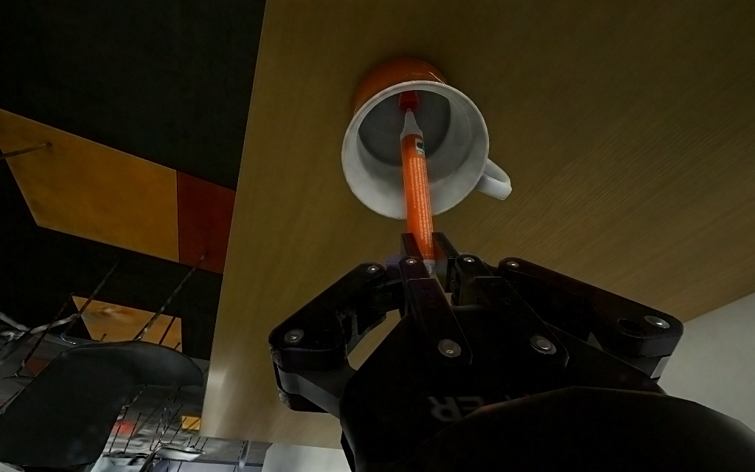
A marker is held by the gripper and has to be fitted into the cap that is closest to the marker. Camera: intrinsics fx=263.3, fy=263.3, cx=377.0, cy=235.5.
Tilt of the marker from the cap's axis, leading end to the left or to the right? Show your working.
Leading end at (408, 109)
50 mm back along its center line: (414, 164)
If it were straight, that would be at (412, 170)
The difference has a component of 2.0 px to the right
At about 1.38 px/mm, that's 2.0 / 1.38 = 1.4 mm
Its back end leans asin(1.4 / 50) = 2° that way, so its leading end points to the left
Final answer: left
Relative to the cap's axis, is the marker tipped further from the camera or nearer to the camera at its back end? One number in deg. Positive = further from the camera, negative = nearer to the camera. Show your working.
Leading end at (408, 109)
50 mm back along its center line: (414, 164)
If it were straight, that would be at (412, 170)
The difference has a component of 4.7 px nearer to the camera
At about 0.55 px/mm, that's 4.7 / 0.55 = 8.5 mm
Its back end leans asin(8.5 / 50) = 10° that way, so its leading end points further from the camera
Final answer: -10
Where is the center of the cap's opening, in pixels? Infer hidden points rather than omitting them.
(408, 106)
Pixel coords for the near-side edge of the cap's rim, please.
(408, 100)
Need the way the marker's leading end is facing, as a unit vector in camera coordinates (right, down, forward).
[-0.04, -0.95, 0.32]
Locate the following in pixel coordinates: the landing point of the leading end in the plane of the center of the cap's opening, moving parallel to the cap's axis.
(408, 108)
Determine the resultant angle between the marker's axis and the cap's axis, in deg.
10°
